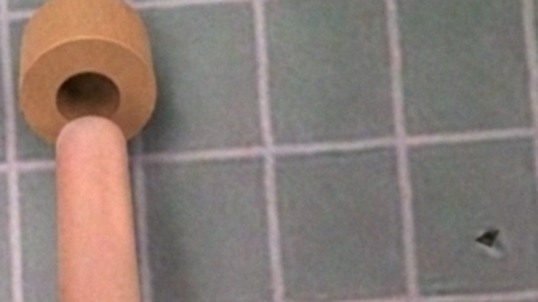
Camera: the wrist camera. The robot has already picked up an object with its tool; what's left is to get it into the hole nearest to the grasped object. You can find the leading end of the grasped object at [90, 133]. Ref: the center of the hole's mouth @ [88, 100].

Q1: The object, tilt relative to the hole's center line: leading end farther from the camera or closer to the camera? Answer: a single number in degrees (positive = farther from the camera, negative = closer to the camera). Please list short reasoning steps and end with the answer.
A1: If it were straight, the object would be seen about 39° from end-on
It's seen about 46° from end-on
Its rear end leans 46 - 39 = 7° farther from the camera, so its leading end points closer to the camera
Answer: -7
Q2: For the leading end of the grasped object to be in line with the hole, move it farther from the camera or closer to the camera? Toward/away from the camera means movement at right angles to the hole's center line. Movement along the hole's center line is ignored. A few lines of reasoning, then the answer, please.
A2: Leading end at [90, 133], hole at [88, 100]
Gap along the axis ≈ 19.8 mm
Pushed straight in, it lands at [86, 80]
Its miss has a component of 20.1 px closer to the camera
Scale that way ≈ 3.47 px/mm
Offset = 20.1 / 3.47 = 5.8 mm
Answer: farther
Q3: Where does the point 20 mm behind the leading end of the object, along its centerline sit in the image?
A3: [94, 204]
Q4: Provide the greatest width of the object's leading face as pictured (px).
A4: 60
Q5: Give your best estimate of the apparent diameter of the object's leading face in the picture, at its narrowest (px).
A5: 43
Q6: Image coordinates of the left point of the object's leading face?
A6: [60, 135]
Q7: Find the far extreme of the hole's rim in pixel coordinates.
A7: [89, 126]
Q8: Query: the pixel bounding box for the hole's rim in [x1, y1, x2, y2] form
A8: [55, 71, 120, 126]
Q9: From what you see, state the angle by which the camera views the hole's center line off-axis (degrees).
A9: 37
